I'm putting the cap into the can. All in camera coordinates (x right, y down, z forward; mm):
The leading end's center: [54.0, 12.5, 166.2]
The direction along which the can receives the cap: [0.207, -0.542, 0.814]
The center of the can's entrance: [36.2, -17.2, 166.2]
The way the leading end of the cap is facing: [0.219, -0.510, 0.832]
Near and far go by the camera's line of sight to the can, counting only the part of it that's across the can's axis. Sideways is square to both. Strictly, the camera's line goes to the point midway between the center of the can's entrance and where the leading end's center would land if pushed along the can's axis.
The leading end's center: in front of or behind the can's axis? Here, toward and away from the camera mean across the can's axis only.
Behind
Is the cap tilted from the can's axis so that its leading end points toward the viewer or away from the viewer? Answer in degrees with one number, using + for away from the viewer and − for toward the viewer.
2
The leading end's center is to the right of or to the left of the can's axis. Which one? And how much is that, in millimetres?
16.4 mm right
